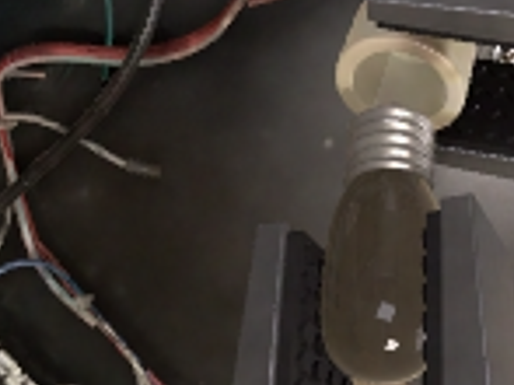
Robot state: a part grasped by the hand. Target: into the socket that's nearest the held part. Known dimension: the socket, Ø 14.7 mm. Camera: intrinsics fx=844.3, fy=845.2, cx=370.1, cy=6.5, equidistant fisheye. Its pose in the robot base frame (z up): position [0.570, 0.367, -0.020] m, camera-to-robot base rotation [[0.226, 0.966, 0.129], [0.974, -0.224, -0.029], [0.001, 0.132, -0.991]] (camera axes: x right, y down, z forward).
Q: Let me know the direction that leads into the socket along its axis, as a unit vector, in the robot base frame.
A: [-0.43, 0.34, -0.84]
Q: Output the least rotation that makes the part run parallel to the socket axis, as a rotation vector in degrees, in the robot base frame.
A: [7, -9, -7]
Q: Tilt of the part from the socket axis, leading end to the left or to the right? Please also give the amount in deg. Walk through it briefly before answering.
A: Leading end at [392, 107]
30 mm back along its center line: [385, 276]
If it were straight, that would be at [344, 257]
The difference has a component of 45.8 px to the right
At about 7.23 px/mm, that's 45.8 / 7.23 = 6.3 mm
Its tail end leans asin(6.3 / 30) = 12° that way, so its leading end points to the left
Final answer: 12° left
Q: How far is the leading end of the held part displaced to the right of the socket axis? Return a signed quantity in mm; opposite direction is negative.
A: -0.1
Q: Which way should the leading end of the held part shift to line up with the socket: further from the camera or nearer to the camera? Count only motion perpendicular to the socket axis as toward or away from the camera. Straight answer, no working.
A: nearer
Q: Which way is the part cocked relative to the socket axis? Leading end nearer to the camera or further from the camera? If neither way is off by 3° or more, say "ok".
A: nearer
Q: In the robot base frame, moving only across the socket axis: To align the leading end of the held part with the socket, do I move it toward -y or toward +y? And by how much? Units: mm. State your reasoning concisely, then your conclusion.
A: Move to the right ≈ 0.1 mm, along [0.49, 0.86, 0.10]
Move further from the camera ≈ -1.9 mm, along [0.76, -0.37, -0.54]
y: 0.1 × 0.86 + -1.9 × -0.37 = 0.8 mm
Final answer: 0.8 mm +y
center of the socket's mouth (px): [398, 89]
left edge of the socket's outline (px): [353, 75]
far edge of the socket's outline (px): [388, 120]
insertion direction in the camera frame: [0.24, -0.60, 0.76]
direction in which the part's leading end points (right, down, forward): [0.05, -0.71, 0.70]
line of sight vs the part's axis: 52°
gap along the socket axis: 2.4 mm
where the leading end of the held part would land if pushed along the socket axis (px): [395, 97]
